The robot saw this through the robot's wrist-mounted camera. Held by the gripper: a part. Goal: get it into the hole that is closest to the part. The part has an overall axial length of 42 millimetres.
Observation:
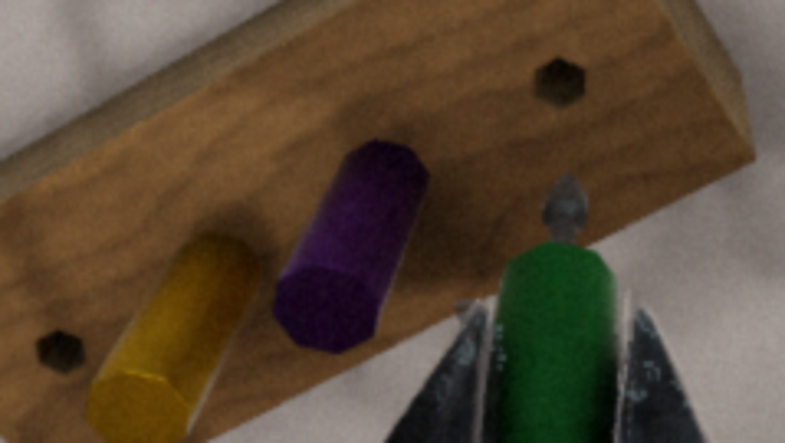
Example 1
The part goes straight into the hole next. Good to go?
No. Tilt the part's rear end 7° toward the camera, pivoting on its leading end. Move the part 2 mm left. Then push it straight in.
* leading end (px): (568, 178)
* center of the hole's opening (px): (559, 83)
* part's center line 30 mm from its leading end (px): (548, 410)
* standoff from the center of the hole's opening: 21 mm
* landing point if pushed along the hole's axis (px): (578, 88)
